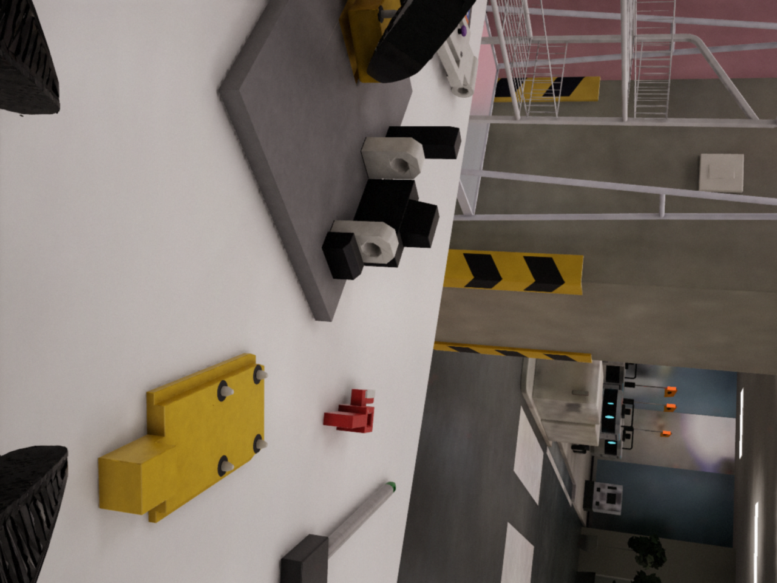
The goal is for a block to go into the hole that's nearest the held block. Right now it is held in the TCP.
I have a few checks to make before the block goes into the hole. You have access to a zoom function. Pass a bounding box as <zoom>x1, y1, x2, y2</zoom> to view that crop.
<zoom>290, 0, 430, 140</zoom>
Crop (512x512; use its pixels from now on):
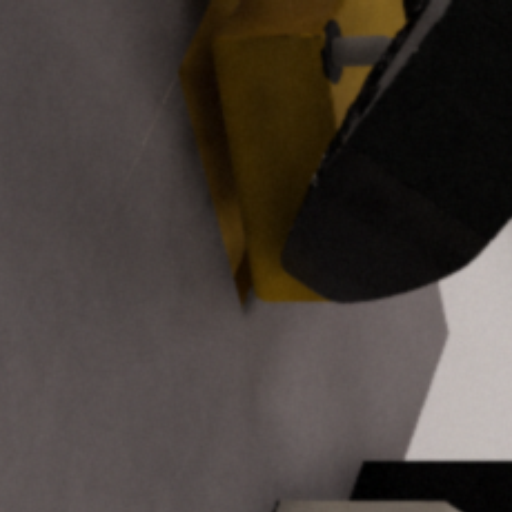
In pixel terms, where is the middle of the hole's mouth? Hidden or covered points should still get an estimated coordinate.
[250, 115]
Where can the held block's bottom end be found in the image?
[271, 116]
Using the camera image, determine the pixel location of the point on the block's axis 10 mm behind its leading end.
[327, 115]
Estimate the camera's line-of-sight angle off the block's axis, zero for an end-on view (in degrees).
71°
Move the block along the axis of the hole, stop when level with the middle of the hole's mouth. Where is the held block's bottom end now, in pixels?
[251, 117]
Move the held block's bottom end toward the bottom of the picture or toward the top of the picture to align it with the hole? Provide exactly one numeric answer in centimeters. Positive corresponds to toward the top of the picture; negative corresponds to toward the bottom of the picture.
+0.03
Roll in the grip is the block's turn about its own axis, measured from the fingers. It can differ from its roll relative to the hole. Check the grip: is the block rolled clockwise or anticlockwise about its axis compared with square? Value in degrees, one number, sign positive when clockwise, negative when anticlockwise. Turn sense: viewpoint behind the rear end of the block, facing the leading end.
+9
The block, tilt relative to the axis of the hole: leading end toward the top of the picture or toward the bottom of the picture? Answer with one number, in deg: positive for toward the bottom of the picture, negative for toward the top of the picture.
0
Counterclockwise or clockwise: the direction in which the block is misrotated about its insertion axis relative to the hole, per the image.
clockwise
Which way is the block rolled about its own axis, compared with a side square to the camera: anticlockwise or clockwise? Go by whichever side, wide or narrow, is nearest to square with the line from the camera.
Anticlockwise
